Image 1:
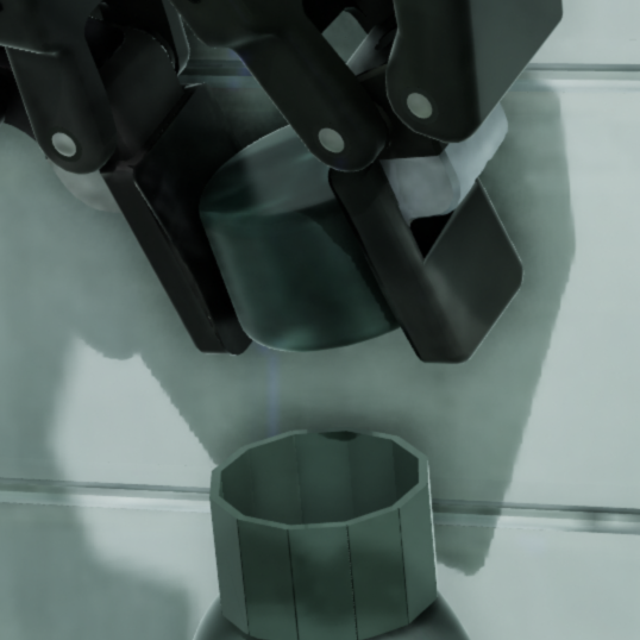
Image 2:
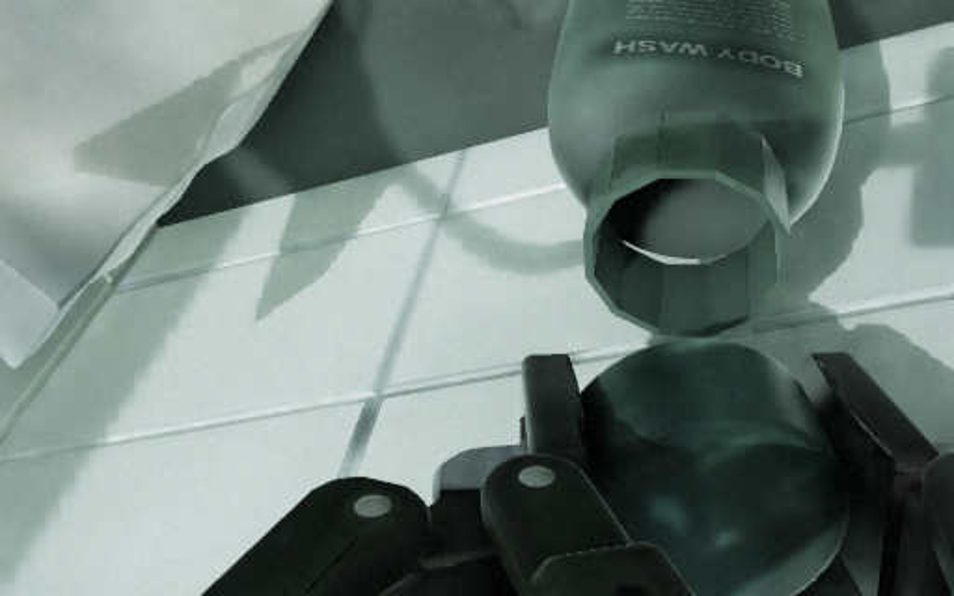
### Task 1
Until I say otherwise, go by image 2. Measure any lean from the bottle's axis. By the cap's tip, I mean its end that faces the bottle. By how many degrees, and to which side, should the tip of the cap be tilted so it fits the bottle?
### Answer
10.8° to the right

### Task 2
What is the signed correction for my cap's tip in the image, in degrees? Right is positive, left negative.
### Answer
10.8°

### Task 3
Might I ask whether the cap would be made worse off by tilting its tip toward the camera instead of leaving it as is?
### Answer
No

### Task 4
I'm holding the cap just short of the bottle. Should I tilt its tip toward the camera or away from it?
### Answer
Toward the camera.

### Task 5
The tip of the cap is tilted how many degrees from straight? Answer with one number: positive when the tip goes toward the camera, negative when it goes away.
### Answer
-8.9°

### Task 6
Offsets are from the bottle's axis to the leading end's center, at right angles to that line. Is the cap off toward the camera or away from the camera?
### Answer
away from the camera

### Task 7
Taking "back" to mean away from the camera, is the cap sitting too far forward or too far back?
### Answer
too far back

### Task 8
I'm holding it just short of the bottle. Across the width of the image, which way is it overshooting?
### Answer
To the right.

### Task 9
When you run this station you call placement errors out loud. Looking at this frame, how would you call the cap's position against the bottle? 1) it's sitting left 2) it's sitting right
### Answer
2

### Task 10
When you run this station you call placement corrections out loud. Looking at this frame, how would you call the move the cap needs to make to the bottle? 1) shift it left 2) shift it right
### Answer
1
